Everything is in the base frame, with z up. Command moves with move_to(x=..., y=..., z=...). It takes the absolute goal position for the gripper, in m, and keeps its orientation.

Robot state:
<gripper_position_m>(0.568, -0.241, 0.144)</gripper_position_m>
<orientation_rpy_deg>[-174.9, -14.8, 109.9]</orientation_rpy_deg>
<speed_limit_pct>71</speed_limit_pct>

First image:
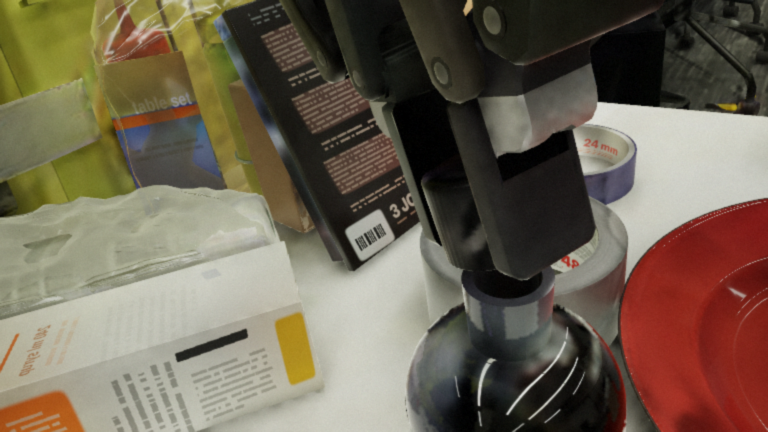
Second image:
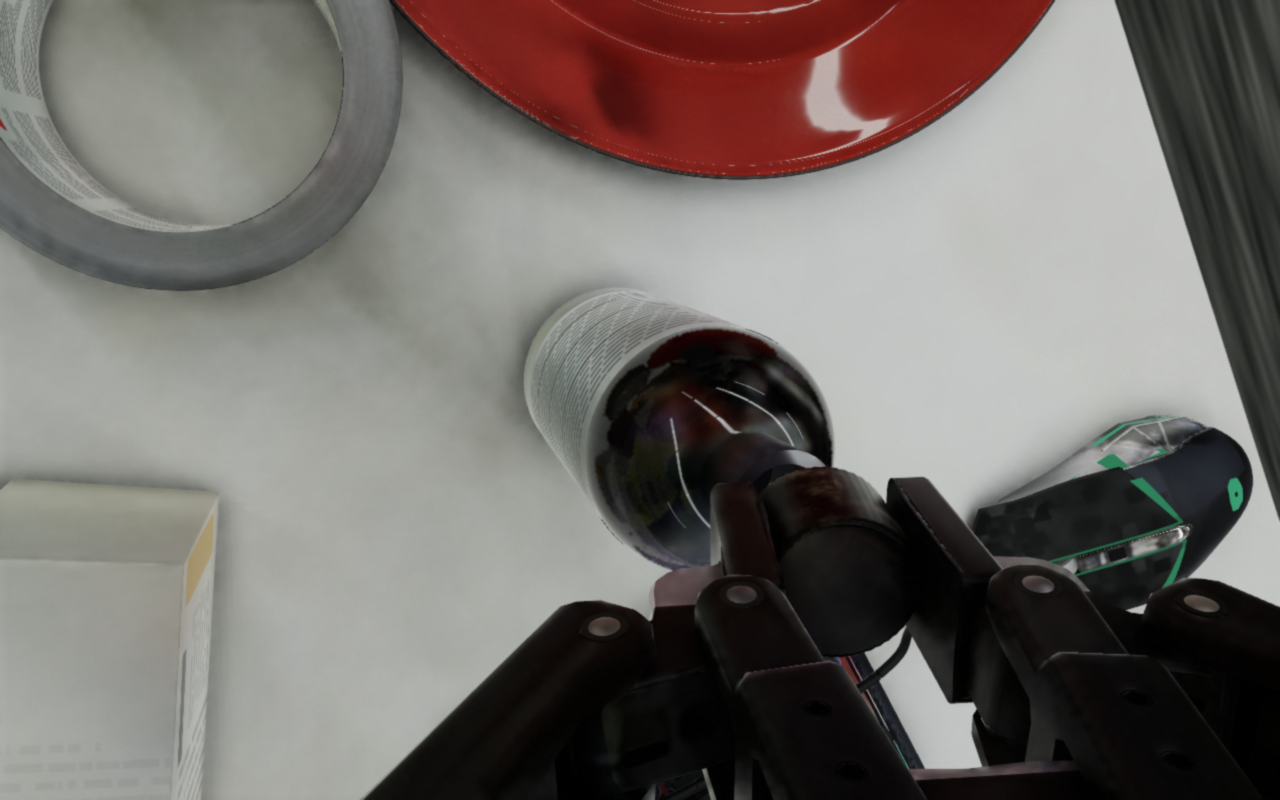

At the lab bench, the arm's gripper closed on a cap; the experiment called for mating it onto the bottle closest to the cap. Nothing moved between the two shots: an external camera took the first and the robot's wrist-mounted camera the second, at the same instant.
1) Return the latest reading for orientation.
[-174.9, -14.8, 109.9]

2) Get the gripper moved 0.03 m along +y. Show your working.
Now at (0.568, -0.241, 0.144)
Move by (0.000, 0.030, 0.000)
x: 0.568 + 0.000 = 0.568
y: -0.241 + 0.030 = -0.211
z: 0.144 + 0.000 = 0.144
Answer: move_to(x=0.568, y=-0.211, z=0.144)

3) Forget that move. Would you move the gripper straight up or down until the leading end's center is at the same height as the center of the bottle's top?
move_to(x=0.568, y=-0.241, z=0.133)
